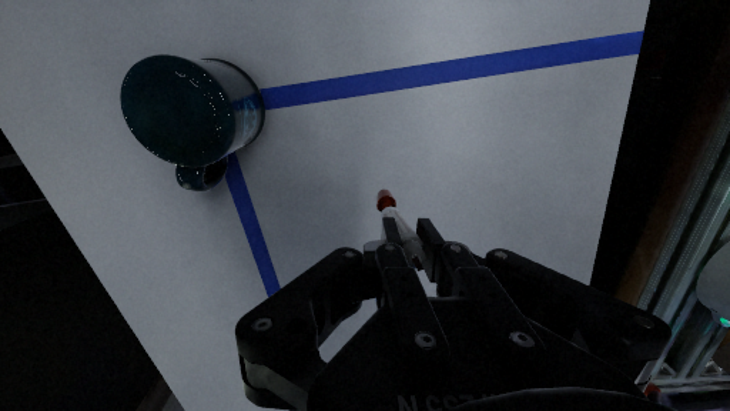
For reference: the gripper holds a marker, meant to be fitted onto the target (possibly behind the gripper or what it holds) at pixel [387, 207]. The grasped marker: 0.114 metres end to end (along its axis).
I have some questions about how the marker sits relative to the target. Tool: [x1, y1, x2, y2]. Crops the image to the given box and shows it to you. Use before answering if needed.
[310, 140, 460, 290]
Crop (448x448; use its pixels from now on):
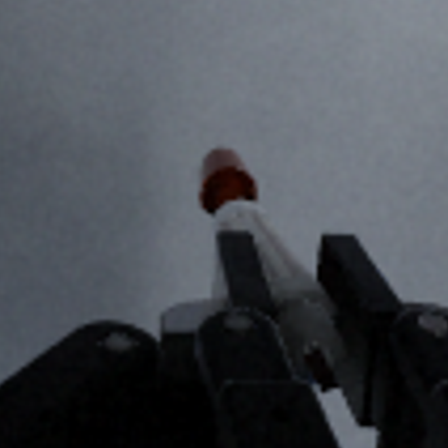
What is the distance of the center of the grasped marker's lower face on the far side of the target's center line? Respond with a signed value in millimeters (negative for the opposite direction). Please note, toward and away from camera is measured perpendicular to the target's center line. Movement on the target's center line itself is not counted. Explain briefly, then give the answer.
Leading end at [239, 229], target at [230, 200]
Gap along the axis ≈ 21.0 mm
Pushed straight on, it lands at [231, 199]
Its miss has a component of 0.6 px closer to the camera
Scale that way ≈ 2.91 px/mm
Offset = 0.6 / 2.91 = 0.2 mm
So: -0.2
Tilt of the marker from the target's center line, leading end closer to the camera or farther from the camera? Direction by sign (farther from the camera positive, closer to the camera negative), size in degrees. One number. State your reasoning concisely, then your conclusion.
If it were straight, the marker would be seen about 27° from end-on
It's seen about 14° from end-on
Its rear end leans 27 - 14 = 13° closer to the camera, so its leading end points farther from the camera
So: 13
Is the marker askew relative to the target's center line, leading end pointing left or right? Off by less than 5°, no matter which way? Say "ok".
ok
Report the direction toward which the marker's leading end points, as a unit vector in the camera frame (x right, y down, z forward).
[-0.04, -0.18, 0.98]
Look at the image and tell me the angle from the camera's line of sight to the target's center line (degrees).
25
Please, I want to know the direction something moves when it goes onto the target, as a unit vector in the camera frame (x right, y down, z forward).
[-0.04, -0.40, 0.92]
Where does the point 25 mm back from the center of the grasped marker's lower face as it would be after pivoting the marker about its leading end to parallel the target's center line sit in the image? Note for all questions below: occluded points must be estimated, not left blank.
[251, 270]
